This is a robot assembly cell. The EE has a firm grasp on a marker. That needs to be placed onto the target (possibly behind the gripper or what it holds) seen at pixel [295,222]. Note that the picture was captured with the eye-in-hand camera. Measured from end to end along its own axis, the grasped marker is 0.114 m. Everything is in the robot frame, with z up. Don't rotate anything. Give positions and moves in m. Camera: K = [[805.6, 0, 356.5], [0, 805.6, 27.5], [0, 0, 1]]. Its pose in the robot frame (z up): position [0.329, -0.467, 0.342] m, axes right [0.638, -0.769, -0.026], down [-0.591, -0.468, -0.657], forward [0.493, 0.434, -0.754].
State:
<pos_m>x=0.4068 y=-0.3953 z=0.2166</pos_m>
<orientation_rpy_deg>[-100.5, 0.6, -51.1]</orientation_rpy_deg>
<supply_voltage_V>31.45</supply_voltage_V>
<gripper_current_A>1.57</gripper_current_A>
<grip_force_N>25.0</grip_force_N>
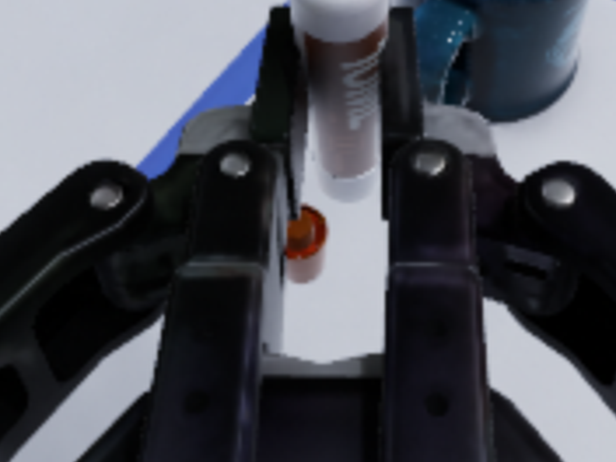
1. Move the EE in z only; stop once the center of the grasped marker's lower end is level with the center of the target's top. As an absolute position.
x=0.4068 y=-0.3953 z=0.1774
